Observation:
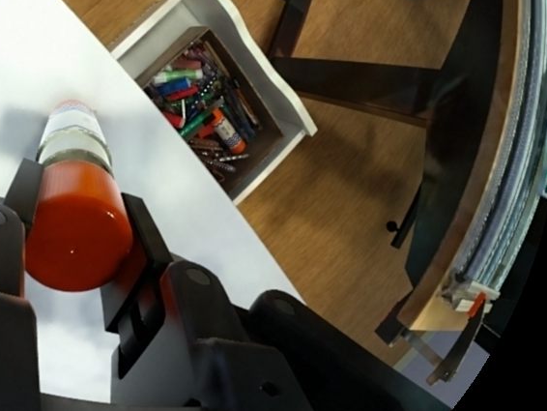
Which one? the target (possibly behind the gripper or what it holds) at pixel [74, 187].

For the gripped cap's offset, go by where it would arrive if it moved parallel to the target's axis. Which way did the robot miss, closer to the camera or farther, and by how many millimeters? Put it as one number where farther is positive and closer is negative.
+4.4 mm
